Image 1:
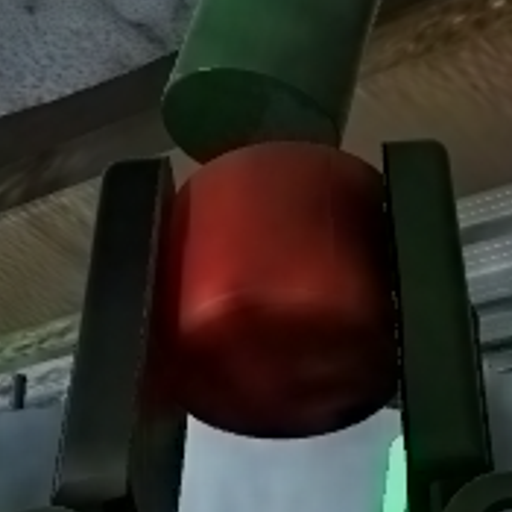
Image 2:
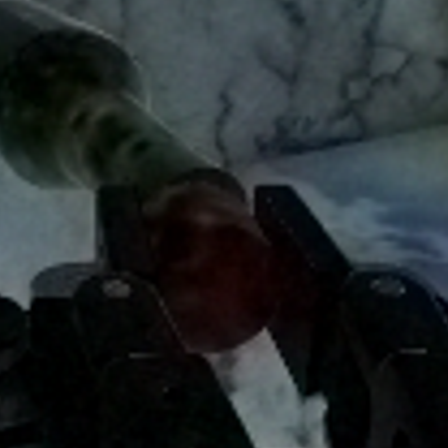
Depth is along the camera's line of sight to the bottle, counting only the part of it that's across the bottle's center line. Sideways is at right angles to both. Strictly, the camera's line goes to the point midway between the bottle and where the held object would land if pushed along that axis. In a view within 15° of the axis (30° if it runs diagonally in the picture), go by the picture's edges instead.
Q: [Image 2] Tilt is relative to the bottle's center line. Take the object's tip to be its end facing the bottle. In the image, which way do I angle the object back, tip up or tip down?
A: Tip down
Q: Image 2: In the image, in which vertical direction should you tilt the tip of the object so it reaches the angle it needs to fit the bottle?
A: Down
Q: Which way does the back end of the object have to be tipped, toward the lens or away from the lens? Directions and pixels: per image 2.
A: Away from the lens
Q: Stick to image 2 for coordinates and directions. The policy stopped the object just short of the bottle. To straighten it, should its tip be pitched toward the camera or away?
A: Its tip should be pitched toward the camera.
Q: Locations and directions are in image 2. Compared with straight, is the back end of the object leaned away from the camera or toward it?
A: Toward the camera
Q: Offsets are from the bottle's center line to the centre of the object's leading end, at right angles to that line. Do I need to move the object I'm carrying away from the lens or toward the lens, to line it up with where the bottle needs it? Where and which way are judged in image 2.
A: I need to move it away from the lens.
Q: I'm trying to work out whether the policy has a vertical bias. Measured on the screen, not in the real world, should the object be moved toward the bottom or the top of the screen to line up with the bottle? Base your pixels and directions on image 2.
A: Top
